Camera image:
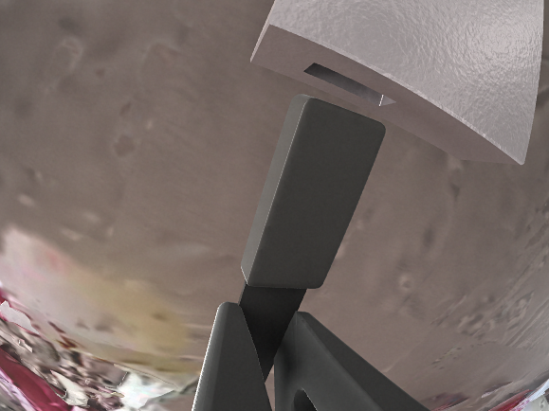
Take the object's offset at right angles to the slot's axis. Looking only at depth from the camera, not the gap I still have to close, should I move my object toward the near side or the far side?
Toward the far side.

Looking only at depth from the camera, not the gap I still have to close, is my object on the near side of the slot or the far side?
It's on the near side.

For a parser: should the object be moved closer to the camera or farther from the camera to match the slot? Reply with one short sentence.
It should be moved farther from the camera.

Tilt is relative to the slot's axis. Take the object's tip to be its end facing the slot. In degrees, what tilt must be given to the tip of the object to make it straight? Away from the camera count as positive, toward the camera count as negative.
+15°

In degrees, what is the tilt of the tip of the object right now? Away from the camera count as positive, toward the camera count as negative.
-15°
